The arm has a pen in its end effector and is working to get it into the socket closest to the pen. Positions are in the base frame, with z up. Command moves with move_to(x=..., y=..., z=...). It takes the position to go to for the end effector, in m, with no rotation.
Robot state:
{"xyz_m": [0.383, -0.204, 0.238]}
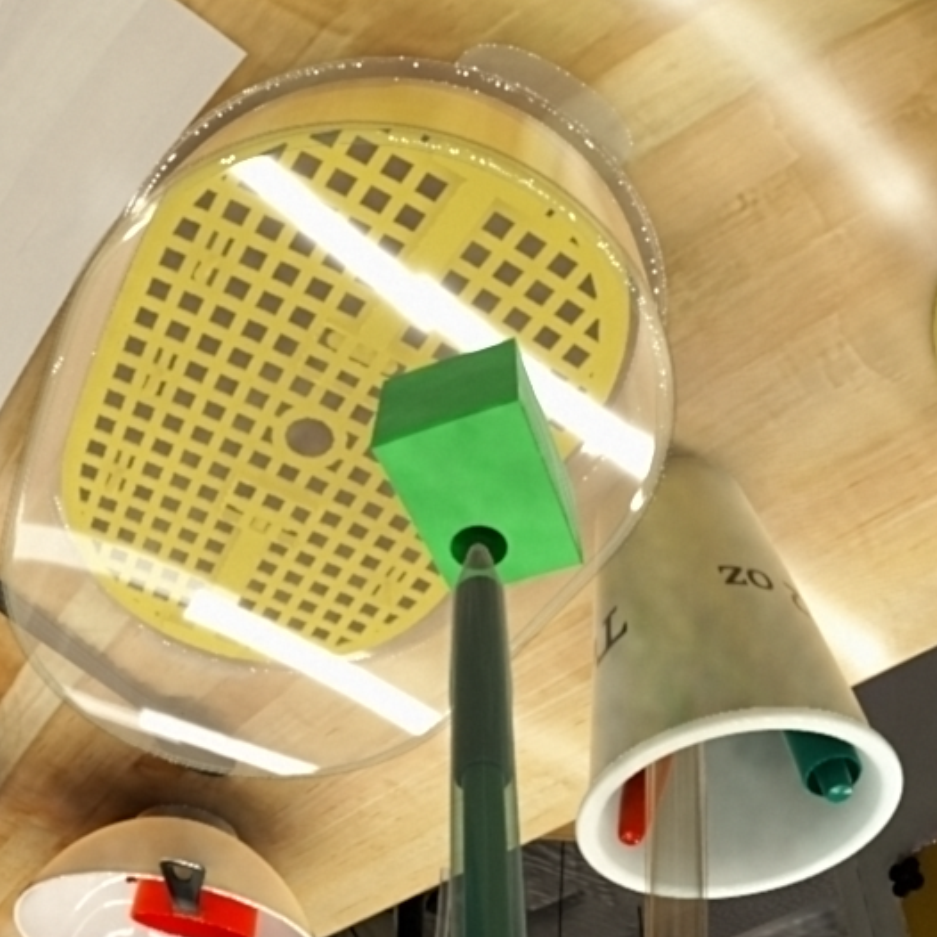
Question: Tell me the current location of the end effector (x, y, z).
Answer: [0.383, -0.204, 0.238]
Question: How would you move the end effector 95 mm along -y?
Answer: move_to(x=0.383, y=-0.299, z=0.238)
